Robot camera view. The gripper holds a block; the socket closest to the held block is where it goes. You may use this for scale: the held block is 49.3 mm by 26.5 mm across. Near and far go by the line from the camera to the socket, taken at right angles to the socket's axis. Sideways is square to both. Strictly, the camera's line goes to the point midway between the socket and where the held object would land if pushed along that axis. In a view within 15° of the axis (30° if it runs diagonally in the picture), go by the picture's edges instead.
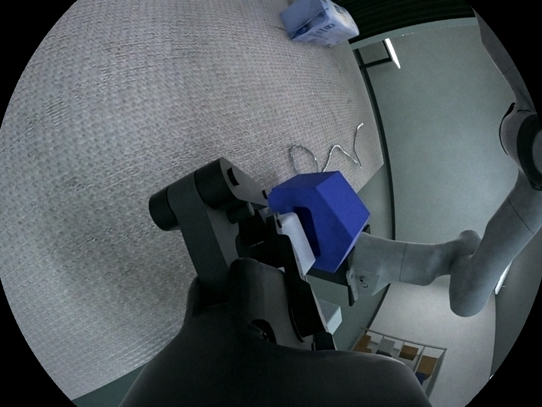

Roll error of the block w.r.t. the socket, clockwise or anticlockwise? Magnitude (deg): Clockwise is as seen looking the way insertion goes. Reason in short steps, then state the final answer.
Across its leading end, its midline runs from (282, 214) to (304, 263)
Matched to the socket, that would run from (287, 213) to (299, 263)
So it's rolled about 11° anticlockwise
So: 11° anticlockwise

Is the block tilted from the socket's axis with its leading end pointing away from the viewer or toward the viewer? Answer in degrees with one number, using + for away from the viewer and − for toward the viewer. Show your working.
If it were straight, the block would be seen about 54° from end-on
It's seen about 44° from end-on
Its rear end leans 54 - 44 = 10° toward the viewer, so its leading end points away from the viewer
So: +10
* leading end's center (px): (294, 240)
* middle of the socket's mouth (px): (303, 232)
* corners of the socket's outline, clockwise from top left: (284, 206), (309, 207), (321, 257), (298, 252)
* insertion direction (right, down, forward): [0.68, -0.42, 0.60]
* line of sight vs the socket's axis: 51°
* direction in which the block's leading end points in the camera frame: [0.57, -0.36, 0.74]
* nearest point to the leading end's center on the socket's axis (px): (295, 239)
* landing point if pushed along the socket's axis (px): (301, 233)
